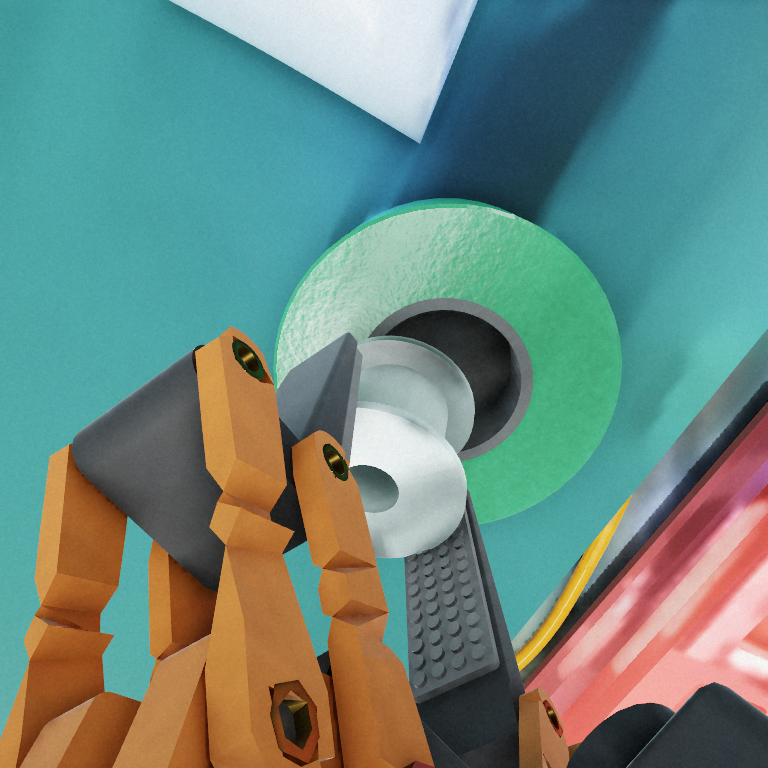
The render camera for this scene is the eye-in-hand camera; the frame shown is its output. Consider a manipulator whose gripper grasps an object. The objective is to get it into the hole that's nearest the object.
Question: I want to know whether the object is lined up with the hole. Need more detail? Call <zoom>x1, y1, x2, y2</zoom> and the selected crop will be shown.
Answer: <zoom>240, 260, 630, 650</zoom>
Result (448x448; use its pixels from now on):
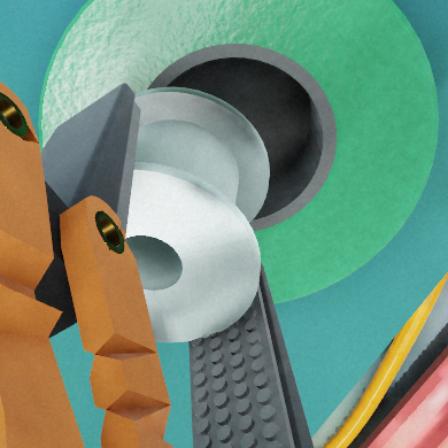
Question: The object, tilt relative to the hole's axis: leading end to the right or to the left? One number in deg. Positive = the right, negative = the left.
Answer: 6.7
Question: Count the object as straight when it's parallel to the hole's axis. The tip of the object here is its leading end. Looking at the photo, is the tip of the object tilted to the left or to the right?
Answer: To the right.
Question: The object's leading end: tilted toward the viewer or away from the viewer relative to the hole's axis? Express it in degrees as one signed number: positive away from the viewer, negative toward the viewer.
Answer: -9.1
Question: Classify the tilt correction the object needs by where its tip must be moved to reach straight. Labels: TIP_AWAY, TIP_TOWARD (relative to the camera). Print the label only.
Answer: TIP_AWAY
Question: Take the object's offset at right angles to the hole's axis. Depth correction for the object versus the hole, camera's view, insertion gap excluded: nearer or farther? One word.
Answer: nearer
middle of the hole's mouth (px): (232, 144)
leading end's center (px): (179, 168)
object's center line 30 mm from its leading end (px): (156, 236)
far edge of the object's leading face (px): (179, 238)
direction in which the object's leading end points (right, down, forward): [0.20, -0.50, 0.84]
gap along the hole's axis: 9.8 mm
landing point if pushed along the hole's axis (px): (181, 154)
